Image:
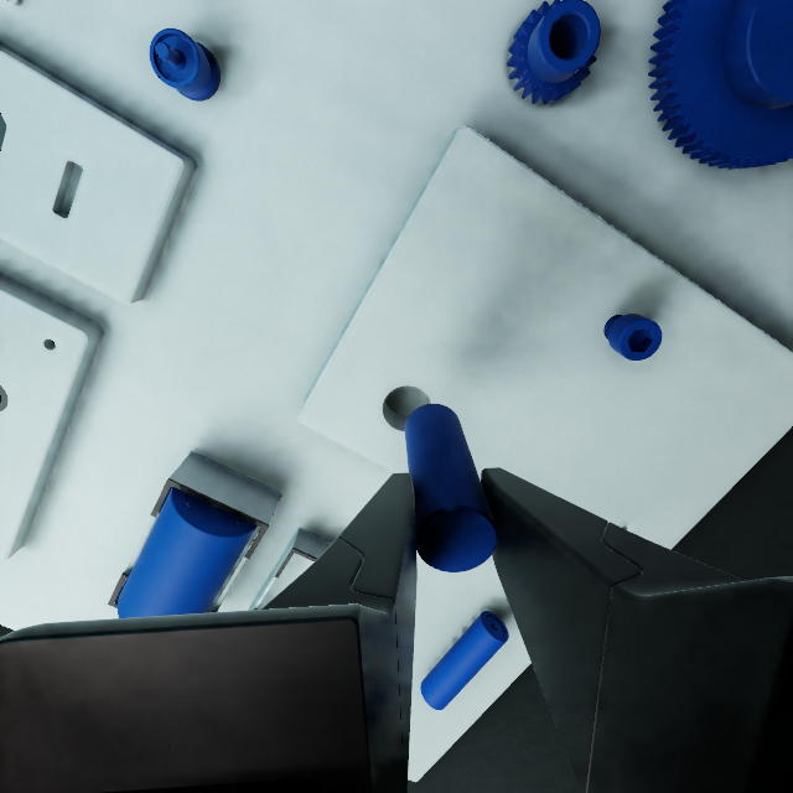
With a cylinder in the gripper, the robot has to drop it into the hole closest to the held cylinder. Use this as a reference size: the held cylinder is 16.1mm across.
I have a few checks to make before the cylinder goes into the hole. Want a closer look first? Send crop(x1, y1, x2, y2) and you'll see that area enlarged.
crop(280, 340, 530, 590)
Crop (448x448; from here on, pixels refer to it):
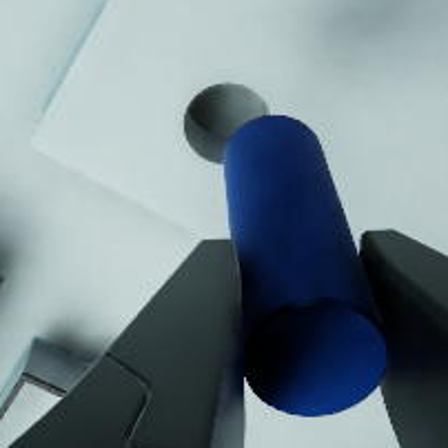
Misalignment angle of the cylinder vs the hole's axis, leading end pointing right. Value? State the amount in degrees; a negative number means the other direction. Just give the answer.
-1
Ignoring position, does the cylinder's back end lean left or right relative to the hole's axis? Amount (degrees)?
right, 1 degree
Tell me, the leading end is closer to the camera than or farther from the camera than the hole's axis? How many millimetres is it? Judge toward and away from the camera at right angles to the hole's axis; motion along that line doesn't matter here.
closer, 4.0 mm
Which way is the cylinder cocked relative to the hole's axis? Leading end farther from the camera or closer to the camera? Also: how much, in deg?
closer, 1 degree
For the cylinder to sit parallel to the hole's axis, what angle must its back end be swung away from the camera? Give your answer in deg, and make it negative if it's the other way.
-1
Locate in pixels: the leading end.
(272, 159)
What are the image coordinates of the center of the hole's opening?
(228, 124)
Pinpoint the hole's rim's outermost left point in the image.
(184, 129)
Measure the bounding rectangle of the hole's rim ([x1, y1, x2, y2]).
[184, 83, 272, 164]
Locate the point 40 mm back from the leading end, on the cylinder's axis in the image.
(305, 310)
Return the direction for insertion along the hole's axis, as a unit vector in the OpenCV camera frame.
[0.00, -0.37, 0.93]
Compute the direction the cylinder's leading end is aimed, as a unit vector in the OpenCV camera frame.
[-0.03, -0.38, 0.92]
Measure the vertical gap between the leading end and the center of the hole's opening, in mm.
25.3 mm
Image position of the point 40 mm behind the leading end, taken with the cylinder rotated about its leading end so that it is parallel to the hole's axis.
(296, 304)
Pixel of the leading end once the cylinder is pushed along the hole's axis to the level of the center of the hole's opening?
(263, 101)
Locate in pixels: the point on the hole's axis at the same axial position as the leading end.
(231, 185)
